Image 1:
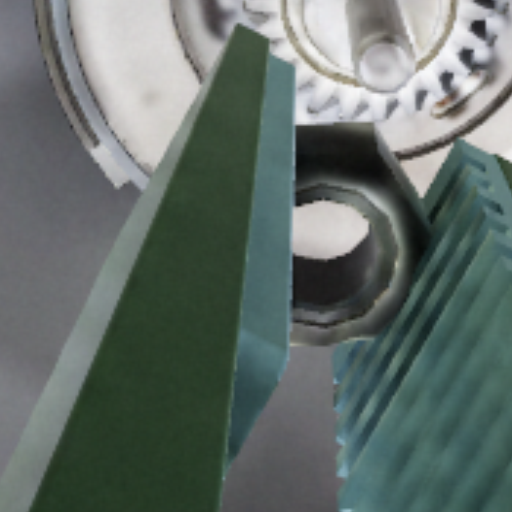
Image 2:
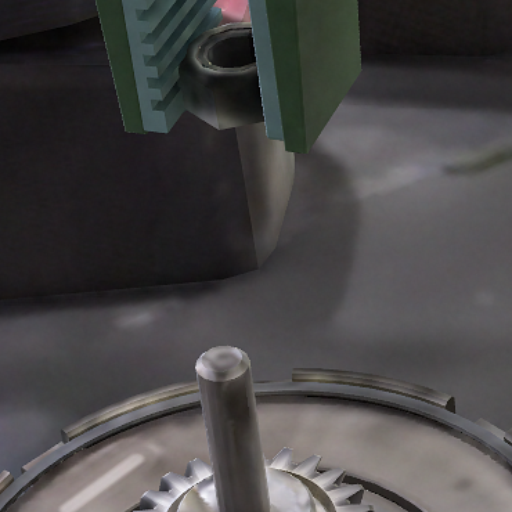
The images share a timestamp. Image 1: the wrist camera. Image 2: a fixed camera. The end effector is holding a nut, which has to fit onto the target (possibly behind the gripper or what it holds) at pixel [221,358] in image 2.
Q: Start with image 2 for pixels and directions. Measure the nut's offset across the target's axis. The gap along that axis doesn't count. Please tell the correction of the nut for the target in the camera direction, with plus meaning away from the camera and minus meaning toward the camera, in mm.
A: +2.4 mm
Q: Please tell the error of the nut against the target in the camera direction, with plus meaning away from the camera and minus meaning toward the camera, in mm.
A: -2.4 mm
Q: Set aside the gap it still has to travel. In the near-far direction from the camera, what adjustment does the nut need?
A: Move it farther from the camera.
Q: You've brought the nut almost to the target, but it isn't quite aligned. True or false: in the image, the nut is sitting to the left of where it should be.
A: False
